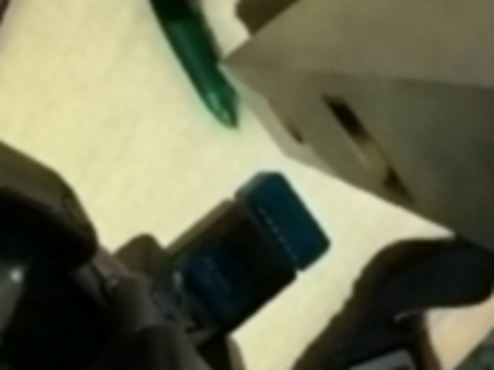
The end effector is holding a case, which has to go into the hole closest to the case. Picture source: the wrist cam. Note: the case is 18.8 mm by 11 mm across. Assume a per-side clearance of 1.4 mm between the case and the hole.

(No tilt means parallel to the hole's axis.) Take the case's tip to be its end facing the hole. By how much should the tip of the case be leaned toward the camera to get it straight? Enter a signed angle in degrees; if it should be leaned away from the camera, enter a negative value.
9°
